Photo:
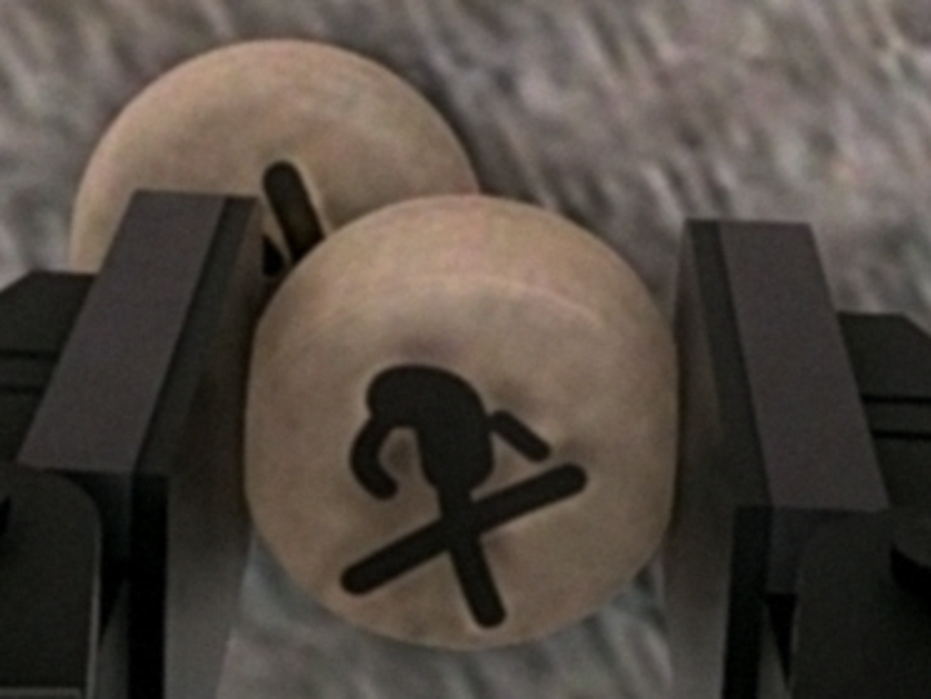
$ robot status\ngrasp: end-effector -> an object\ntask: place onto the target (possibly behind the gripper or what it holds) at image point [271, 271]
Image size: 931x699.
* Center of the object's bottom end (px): (465, 369)
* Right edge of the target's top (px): (470, 309)
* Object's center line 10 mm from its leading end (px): (459, 469)
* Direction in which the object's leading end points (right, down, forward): [0.03, -0.37, 0.93]
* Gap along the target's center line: 0.0051 m
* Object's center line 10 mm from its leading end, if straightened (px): (461, 425)
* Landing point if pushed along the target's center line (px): (467, 342)
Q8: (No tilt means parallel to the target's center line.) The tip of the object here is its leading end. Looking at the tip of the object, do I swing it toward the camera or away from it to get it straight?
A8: Away
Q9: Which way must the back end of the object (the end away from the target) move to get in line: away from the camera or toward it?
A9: Toward it
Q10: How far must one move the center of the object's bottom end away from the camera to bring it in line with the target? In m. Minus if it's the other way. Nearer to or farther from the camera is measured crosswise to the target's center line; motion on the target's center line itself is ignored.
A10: -0.0020
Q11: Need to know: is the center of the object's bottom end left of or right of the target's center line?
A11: Right
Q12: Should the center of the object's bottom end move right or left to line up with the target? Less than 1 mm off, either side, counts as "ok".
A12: Left
